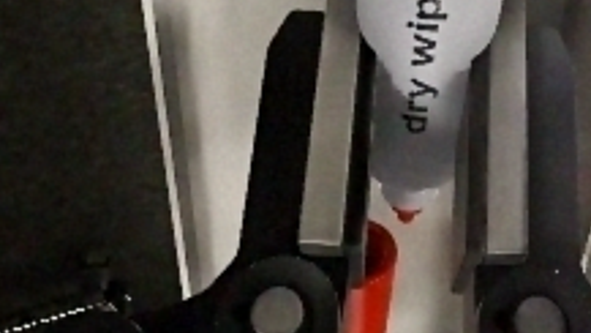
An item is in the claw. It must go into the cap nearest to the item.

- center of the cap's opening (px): [354, 249]
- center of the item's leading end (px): [405, 221]
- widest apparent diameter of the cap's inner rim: 63 px
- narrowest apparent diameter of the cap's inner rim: 50 px
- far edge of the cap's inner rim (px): [356, 224]
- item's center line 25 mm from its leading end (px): [413, 145]
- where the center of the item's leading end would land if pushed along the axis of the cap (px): [403, 246]

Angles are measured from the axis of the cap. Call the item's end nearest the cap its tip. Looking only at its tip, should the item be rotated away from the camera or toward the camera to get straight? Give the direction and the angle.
Toward the camera, 12.3°

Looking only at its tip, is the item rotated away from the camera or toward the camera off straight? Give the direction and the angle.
Away from the camera, 12.3°

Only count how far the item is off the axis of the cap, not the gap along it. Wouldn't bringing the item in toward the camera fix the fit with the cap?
Yes

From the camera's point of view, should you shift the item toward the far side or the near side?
The near side

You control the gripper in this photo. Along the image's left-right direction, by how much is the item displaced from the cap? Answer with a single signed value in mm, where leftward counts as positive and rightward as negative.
-9.1 mm

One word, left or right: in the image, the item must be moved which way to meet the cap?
left
